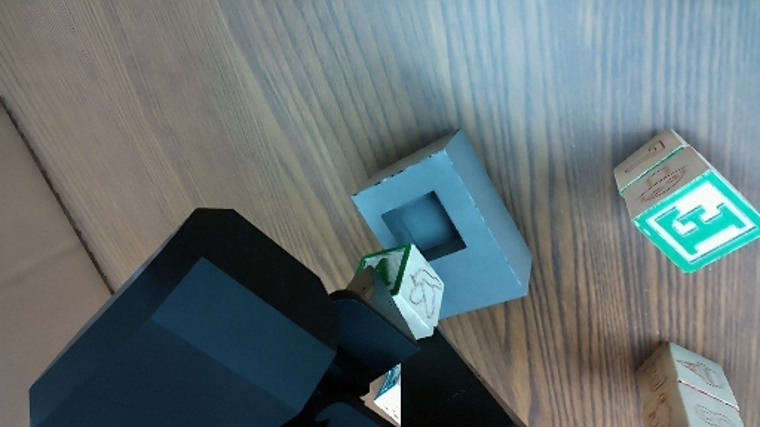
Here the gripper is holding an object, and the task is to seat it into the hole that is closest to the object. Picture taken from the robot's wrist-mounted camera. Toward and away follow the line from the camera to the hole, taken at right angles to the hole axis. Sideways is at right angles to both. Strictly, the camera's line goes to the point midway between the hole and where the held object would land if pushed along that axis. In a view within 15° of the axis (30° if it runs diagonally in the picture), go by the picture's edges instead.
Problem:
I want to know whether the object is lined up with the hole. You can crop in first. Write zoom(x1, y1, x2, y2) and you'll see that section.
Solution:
zoom(330, 140, 550, 360)
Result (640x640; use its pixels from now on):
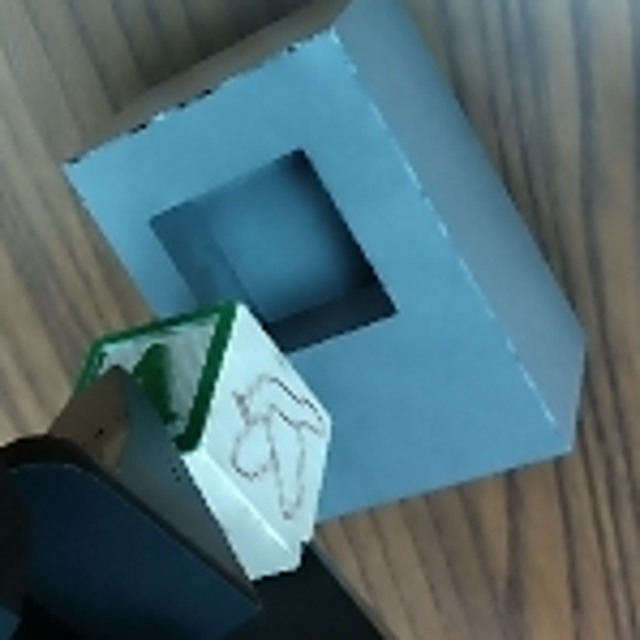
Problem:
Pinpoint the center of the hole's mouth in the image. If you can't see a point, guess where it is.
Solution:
[269, 265]
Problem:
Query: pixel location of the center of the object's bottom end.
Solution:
[212, 377]
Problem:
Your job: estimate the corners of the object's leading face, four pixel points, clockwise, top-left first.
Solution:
[91, 337], [241, 295], [335, 417], [187, 447]
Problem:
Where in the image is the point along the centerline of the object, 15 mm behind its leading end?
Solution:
[192, 449]
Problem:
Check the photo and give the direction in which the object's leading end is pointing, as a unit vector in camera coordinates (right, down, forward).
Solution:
[0.25, -0.66, 0.71]
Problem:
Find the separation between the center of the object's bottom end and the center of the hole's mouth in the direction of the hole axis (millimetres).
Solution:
22.4 mm
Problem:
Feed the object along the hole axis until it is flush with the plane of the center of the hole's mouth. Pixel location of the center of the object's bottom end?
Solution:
[252, 311]
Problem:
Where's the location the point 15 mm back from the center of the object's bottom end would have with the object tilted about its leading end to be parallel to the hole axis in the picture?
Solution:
[181, 427]
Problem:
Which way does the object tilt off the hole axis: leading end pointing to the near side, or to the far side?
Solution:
near side
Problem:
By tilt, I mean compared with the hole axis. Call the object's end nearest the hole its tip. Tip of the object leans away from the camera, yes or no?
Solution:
No
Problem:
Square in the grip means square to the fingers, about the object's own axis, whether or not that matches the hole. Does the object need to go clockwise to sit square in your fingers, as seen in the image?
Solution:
No
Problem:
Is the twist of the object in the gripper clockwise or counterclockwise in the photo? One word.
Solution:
clockwise
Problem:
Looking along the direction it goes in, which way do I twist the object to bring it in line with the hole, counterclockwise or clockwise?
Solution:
Twist it 4° counterclockwise.
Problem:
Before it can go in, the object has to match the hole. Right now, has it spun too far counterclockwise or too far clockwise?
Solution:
clockwise
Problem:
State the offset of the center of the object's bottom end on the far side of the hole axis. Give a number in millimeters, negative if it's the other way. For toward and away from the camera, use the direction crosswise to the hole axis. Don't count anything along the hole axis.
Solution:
10.4
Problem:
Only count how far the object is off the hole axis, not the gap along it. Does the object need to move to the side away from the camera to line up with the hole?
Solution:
No
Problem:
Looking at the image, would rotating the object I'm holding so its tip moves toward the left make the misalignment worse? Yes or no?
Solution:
Yes
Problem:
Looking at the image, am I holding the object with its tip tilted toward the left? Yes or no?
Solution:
Yes
